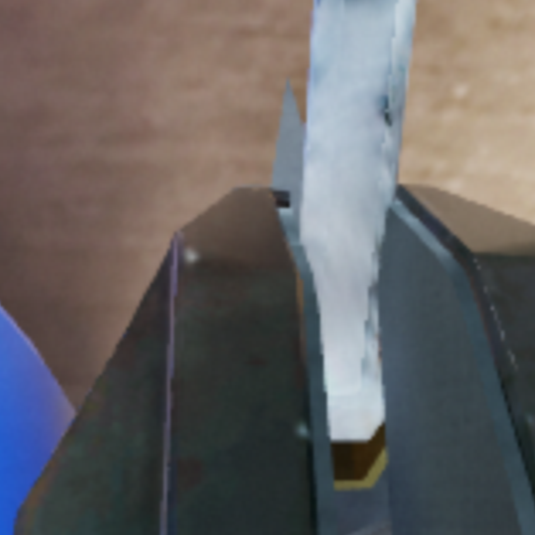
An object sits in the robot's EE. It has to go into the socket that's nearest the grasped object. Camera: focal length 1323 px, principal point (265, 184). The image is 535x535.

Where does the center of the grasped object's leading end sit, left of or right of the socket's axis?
Right
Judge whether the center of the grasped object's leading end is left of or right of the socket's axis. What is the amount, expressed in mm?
Right, 1.6 mm
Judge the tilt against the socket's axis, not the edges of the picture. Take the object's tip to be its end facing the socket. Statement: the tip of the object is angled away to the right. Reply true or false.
false
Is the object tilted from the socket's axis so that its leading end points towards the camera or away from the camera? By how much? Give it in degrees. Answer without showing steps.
Away, 1°
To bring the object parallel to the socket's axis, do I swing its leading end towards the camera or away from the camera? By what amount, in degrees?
Towards, 1°
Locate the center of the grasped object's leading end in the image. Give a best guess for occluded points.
(331, 403)
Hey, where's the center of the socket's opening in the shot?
(314, 427)
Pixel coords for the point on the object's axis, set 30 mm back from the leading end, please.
(355, 110)
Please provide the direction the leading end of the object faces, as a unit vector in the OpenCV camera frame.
[-0.04, 0.85, 0.53]
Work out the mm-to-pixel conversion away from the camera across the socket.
7.4
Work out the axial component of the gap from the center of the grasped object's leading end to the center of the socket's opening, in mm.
2.4 mm
